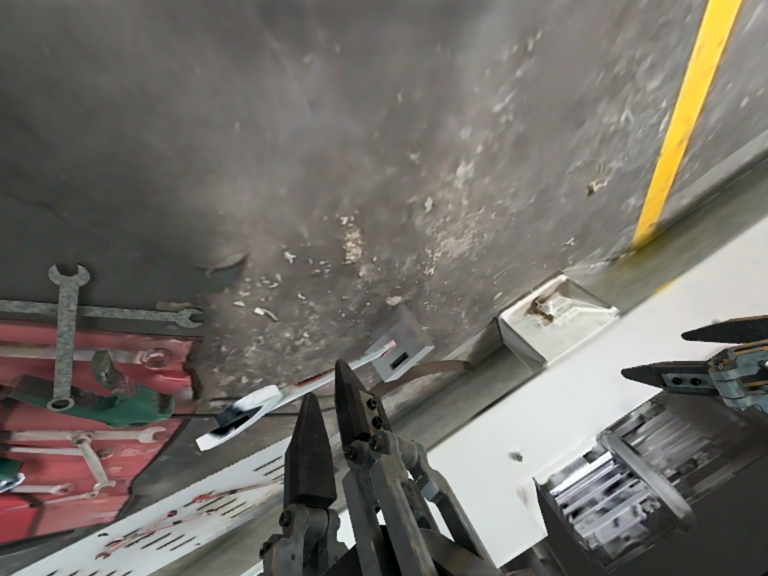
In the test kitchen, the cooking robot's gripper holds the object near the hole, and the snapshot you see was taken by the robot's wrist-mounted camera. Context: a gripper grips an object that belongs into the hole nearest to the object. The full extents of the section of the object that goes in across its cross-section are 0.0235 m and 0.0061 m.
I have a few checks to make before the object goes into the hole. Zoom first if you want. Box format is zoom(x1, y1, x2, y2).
zoom(330, 300, 430, 400)
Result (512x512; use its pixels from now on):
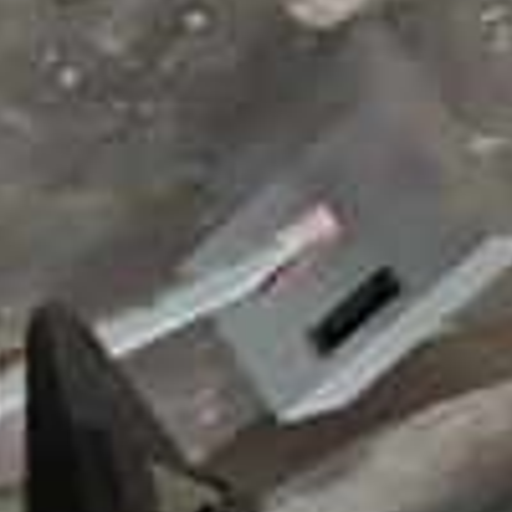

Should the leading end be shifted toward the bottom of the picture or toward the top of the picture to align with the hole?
Down

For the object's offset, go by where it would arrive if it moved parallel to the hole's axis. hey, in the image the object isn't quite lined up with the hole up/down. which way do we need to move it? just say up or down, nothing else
down

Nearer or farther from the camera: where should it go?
farther

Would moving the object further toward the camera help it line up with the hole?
No

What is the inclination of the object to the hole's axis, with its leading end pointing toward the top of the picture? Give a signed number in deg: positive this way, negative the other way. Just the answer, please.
8

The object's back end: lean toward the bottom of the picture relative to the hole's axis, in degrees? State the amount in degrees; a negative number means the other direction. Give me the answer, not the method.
8

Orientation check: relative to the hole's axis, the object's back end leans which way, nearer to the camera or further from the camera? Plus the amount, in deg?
Nearer, 7 degrees

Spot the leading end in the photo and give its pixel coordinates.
(304, 245)

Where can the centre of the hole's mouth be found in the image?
(353, 312)

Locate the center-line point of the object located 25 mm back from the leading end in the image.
(269, 262)

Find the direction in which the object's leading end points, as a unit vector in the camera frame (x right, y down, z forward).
[0.30, 0.08, 0.95]

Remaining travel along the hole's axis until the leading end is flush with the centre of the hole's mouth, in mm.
Hard to tell at this size: probably 14 to 49 mm. A closer look would help.

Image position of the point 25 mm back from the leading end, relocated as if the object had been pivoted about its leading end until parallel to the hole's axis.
(252, 246)

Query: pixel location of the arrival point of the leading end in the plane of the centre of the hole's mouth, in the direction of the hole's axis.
(365, 244)
